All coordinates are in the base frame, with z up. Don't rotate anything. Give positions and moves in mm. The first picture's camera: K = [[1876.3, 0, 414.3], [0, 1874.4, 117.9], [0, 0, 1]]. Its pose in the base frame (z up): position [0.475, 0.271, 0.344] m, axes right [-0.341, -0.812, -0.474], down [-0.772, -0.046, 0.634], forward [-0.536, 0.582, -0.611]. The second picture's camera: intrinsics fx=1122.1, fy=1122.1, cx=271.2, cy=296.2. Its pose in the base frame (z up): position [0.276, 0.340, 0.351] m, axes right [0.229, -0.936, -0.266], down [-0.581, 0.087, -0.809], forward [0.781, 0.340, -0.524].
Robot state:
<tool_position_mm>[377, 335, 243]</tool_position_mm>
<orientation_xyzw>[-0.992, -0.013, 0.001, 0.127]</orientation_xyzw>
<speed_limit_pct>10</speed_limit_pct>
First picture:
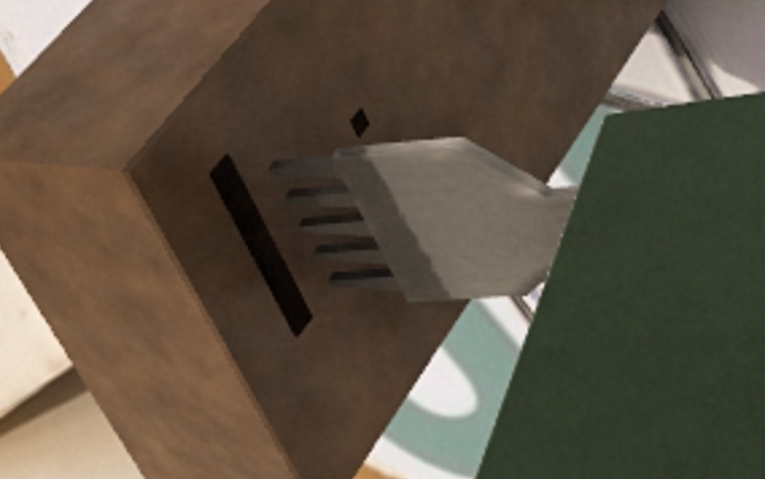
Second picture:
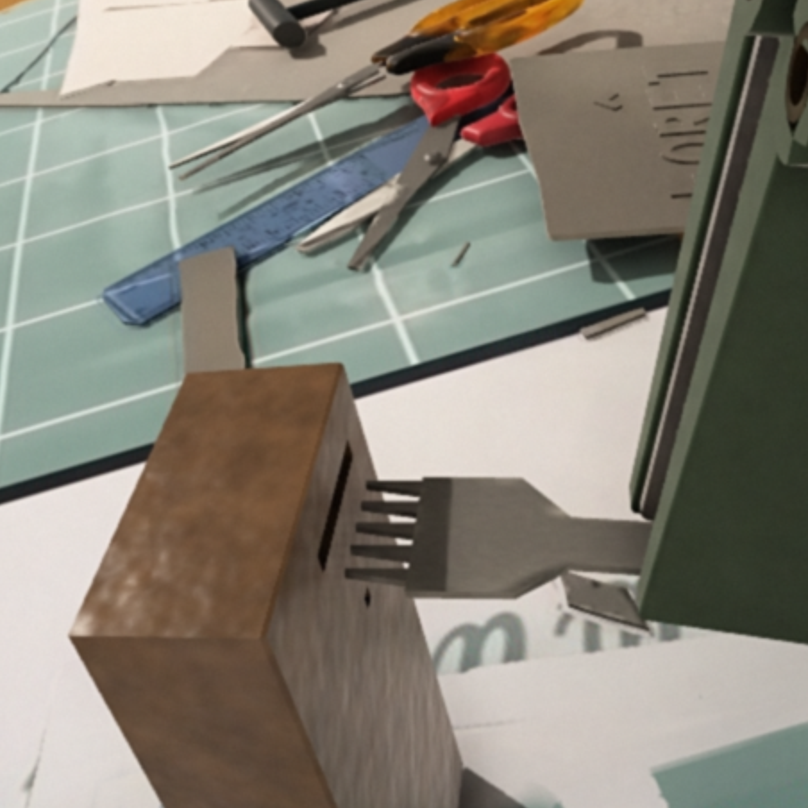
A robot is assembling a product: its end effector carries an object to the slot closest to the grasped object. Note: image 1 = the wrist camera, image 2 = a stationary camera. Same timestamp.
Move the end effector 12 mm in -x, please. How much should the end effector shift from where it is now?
[-12, 0, 0]
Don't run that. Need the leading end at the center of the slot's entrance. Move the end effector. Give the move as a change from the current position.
[1, 2, 4]
